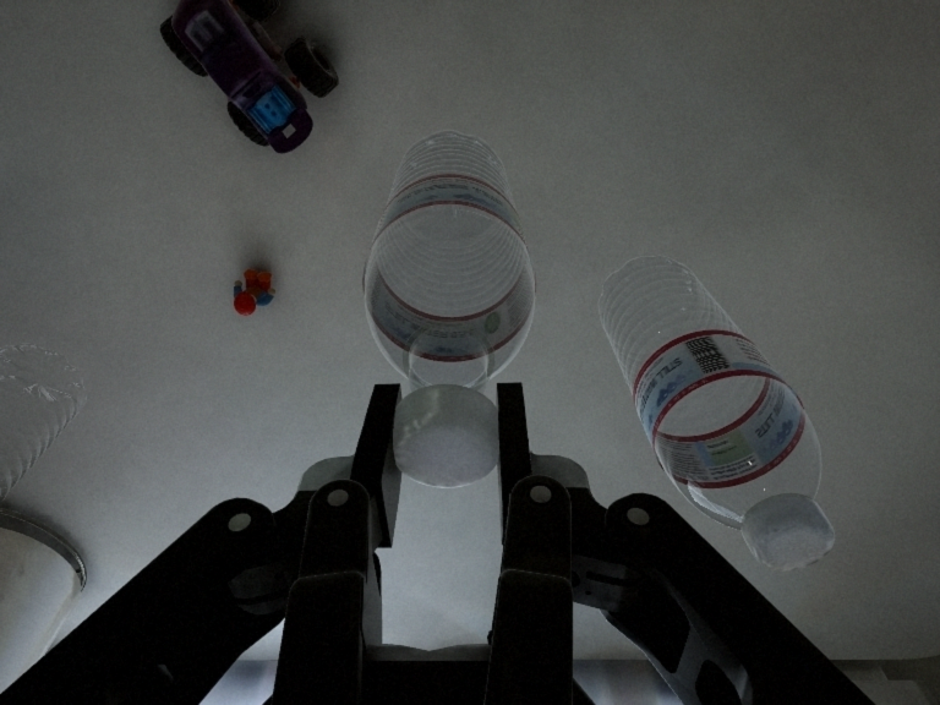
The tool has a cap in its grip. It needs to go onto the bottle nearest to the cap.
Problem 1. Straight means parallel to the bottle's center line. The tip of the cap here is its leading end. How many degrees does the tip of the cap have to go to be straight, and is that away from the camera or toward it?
7°, away from the camera
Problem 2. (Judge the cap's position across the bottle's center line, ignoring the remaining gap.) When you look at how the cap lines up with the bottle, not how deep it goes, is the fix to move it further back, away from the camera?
No
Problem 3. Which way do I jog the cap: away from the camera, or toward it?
toward
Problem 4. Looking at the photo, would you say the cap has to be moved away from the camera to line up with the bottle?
No
